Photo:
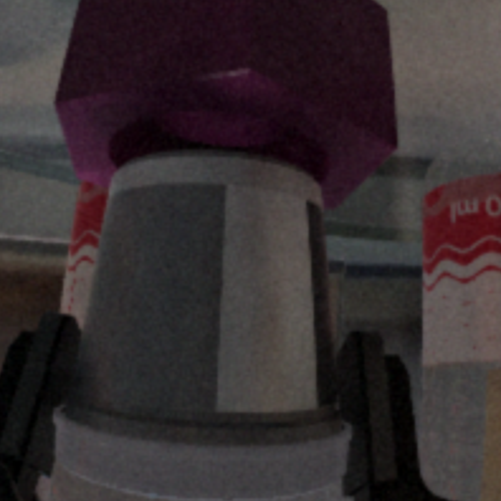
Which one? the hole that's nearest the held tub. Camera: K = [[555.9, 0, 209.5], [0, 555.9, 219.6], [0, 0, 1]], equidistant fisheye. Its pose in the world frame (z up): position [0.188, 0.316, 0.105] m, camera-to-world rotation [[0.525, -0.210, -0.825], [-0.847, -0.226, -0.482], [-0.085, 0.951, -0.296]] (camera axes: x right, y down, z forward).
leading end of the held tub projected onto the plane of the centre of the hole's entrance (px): x=219, y=147

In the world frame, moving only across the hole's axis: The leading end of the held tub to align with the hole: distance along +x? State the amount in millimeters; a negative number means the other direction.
-9.9
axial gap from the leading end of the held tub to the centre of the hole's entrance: 9.7 mm
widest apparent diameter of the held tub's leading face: 203 px
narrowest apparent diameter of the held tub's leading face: 57 px

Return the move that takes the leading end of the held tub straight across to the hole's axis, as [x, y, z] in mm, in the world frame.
[-9.9, -5.9, 0.0]

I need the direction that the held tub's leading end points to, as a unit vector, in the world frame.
[0.07, 0.07, -1.00]
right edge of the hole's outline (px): x=327, y=175

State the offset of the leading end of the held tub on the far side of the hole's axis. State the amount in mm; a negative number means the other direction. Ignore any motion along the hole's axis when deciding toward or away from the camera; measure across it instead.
-11.6
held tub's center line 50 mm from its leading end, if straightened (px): x=198, y=386

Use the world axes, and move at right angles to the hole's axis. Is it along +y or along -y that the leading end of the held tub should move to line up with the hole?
-y
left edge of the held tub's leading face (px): x=116, y=176

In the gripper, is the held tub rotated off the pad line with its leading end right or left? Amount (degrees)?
left, 1°
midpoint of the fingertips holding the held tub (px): x=210, y=331
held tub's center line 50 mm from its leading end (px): x=204, y=386
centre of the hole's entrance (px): x=218, y=164

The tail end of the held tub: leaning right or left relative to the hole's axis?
right

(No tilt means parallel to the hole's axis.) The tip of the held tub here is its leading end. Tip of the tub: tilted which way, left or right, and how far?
2° to the left

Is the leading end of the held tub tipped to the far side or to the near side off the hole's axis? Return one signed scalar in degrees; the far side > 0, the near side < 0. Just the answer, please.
-5
